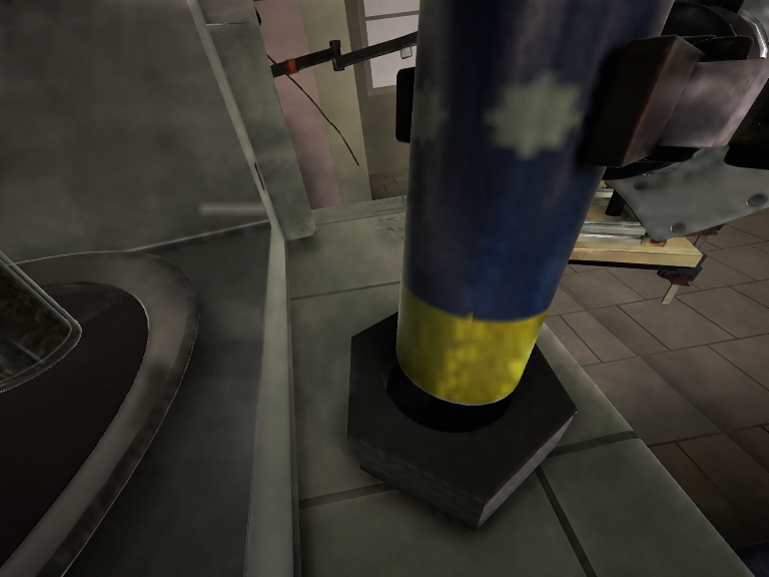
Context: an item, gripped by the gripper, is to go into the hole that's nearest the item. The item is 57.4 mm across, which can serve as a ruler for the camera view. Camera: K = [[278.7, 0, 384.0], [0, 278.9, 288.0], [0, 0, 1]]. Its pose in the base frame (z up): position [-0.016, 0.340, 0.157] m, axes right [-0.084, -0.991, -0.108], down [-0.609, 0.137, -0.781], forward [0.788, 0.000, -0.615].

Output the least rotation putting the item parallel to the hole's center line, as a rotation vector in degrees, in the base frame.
[-8, -7, 0]

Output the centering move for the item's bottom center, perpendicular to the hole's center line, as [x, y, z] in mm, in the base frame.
[-2.0, 5.0, 0.0]

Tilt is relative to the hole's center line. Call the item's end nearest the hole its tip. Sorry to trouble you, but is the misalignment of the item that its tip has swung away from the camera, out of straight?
No

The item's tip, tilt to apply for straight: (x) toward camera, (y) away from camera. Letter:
y

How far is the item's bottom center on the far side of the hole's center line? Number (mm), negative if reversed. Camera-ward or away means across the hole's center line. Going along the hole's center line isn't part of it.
3.5

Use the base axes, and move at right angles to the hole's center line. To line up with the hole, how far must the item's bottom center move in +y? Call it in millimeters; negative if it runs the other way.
5.0

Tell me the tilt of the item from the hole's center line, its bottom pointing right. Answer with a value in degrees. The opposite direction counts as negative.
-6

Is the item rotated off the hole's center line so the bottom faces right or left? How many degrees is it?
6° left
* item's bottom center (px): [455, 354]
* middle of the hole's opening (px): [446, 366]
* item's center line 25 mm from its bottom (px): [464, 311]
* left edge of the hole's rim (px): [383, 358]
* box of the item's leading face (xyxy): [396, 317, 519, 406]
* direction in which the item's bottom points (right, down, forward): [-0.03, 0.86, 0.52]
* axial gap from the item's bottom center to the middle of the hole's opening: 6.0 mm
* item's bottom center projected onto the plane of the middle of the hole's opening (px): [455, 361]
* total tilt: 11°
